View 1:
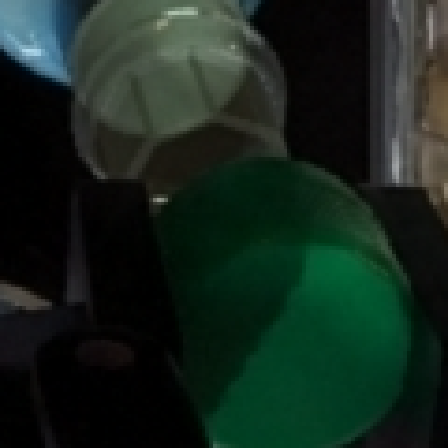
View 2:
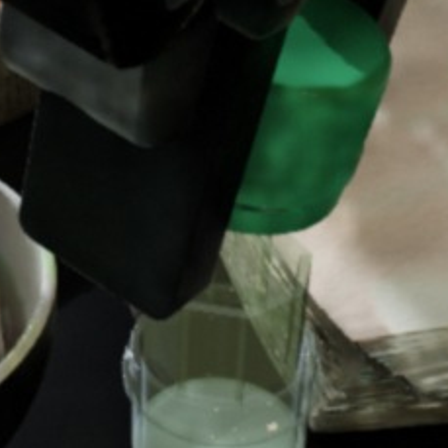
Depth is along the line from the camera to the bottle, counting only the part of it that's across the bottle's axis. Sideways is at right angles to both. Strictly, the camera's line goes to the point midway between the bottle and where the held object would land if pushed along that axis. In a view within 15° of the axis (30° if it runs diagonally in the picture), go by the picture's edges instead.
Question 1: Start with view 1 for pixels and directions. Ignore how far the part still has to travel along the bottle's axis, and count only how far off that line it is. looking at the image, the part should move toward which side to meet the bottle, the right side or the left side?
the left side
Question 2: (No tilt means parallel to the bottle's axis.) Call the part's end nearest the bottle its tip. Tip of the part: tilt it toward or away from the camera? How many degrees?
Toward, 12.1°
